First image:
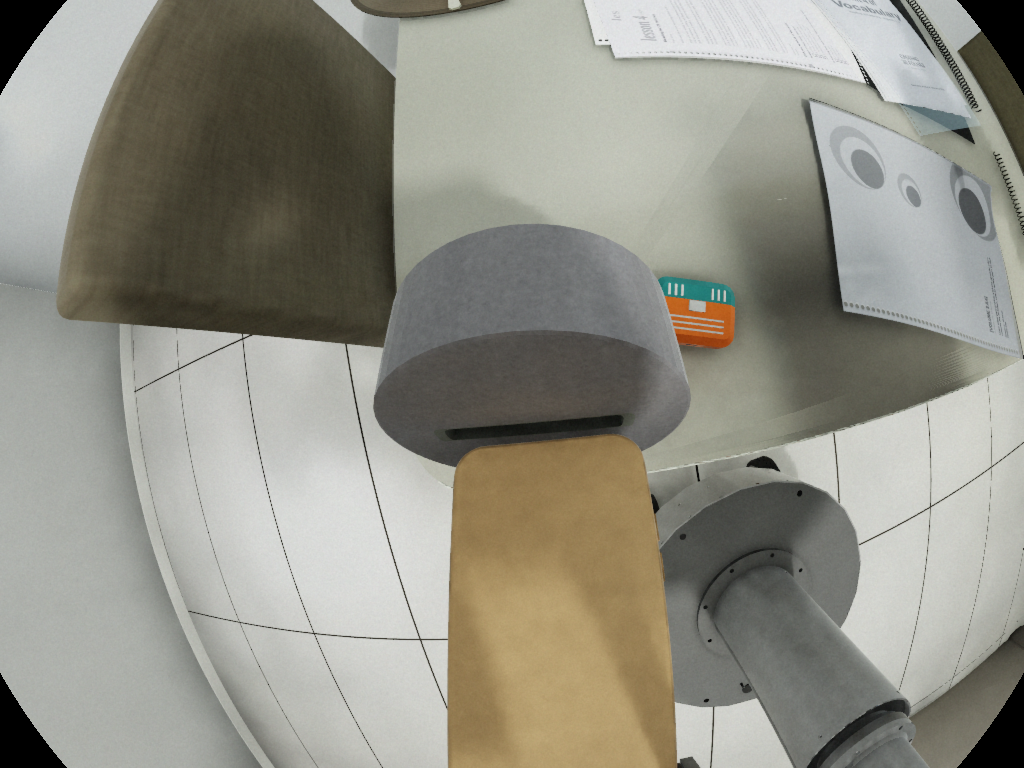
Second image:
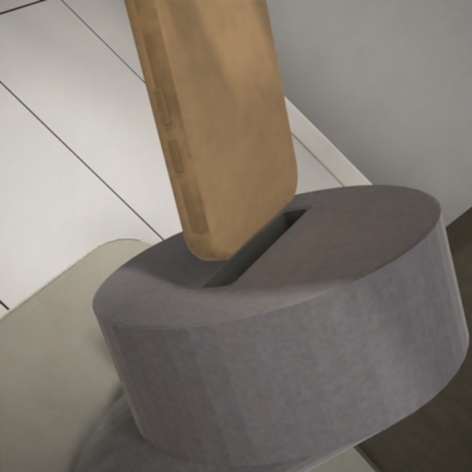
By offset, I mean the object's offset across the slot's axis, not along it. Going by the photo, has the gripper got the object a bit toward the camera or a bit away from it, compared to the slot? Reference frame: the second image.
A bit toward the camera, 6 mm.
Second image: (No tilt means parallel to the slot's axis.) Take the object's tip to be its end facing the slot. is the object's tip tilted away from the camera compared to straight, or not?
yes
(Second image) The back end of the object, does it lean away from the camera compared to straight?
No
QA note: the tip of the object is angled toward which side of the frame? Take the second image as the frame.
Left
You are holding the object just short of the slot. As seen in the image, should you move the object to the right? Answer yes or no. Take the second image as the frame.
Yes
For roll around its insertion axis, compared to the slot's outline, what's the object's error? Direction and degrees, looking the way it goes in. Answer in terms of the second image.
Clockwise 2°
